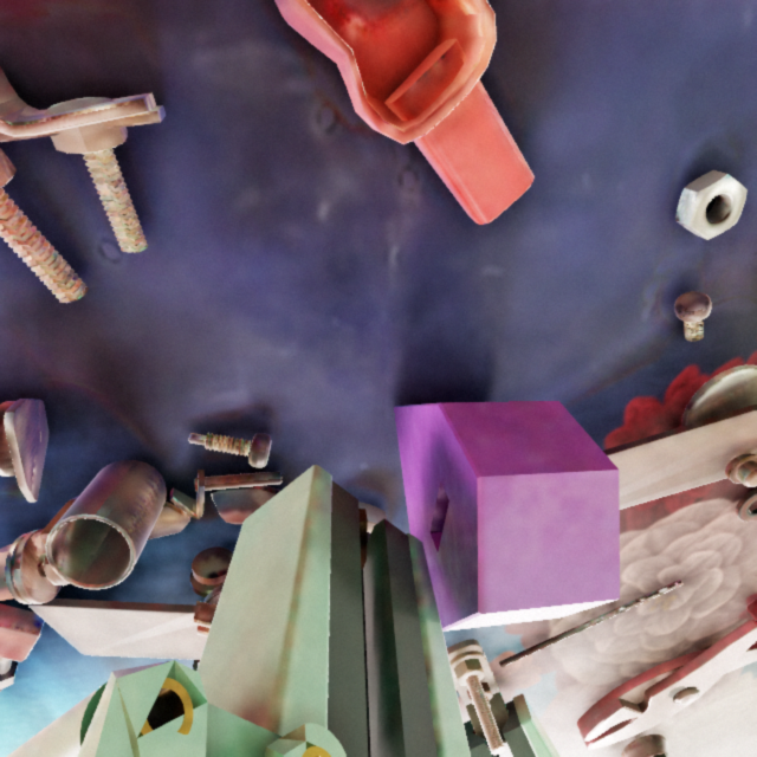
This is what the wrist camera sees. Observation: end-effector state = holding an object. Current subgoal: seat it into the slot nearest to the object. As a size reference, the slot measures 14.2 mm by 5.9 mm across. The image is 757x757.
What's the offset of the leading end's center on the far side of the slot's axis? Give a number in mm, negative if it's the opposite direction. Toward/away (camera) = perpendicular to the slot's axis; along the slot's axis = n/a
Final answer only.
8.3
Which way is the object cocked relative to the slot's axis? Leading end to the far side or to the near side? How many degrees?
6.0° to the near side
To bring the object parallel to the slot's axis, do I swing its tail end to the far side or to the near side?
Near side
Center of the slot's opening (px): [439, 517]
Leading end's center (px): [365, 539]
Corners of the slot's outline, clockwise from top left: [440, 480], [449, 500], [437, 553], [429, 532]
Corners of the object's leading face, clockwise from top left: [365, 507], [367, 522], [366, 571], [364, 554]
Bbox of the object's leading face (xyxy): [364, 507, 367, 571]
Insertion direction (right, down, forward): [0.97, -0.01, 0.23]
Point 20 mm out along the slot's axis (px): [341, 523]
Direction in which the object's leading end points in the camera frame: [0.99, -0.03, 0.13]
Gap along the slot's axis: 13.8 mm
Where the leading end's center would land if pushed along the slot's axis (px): [428, 534]
